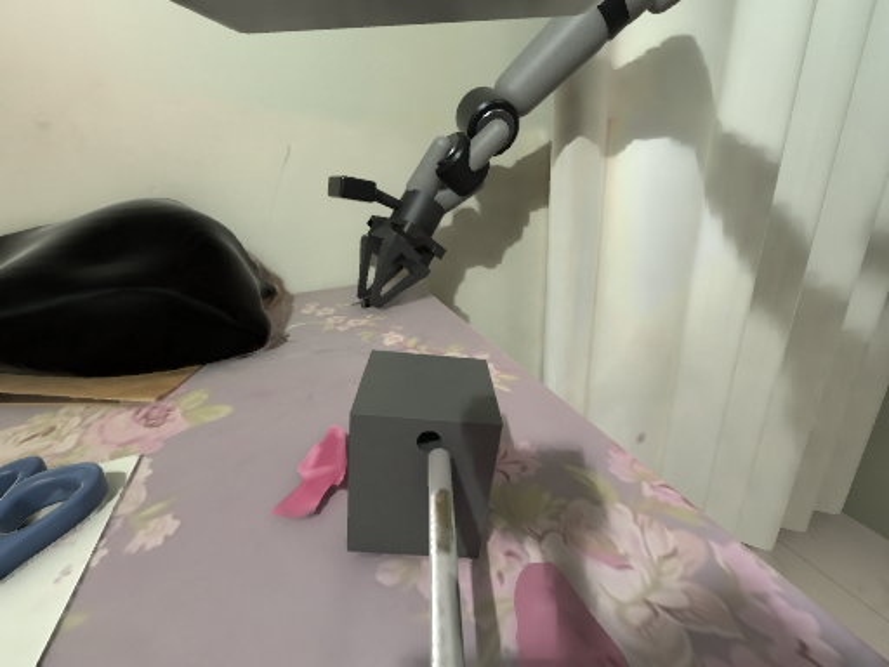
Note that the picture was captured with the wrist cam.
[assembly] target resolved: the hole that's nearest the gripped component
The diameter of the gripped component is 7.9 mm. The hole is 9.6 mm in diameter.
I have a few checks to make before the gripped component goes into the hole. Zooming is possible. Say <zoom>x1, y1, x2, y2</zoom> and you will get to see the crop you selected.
<zoom>330, 370, 510, 550</zoom>
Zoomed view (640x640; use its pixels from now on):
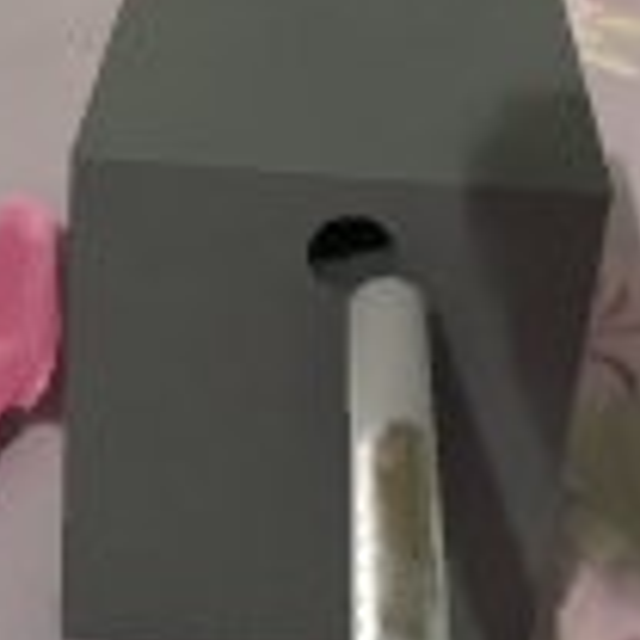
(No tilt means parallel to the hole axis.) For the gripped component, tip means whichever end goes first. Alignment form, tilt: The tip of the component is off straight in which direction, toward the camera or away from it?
The tip is off straight by 4.0° toward the camera.
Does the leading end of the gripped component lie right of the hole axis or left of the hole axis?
Right
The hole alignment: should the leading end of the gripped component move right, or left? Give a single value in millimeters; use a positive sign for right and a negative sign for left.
-3.7
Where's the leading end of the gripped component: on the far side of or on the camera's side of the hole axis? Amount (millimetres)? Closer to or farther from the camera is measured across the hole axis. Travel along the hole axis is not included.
Far side, 2.9 mm
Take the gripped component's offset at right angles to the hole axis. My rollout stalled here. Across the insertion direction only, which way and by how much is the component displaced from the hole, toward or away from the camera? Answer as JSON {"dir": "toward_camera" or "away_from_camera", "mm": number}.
{"dir": "away_from_camera", "mm": 2.9}
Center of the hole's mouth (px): (352, 254)
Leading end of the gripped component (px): (387, 307)
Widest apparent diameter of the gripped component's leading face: 76 px
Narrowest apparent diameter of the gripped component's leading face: 58 px
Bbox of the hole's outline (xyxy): [307, 216, 397, 291]
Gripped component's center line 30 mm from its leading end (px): (396, 547)
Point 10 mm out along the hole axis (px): (350, 314)
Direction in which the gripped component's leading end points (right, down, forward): [-0.04, -0.43, 0.90]
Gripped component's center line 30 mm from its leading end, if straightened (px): (389, 529)
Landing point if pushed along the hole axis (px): (386, 276)
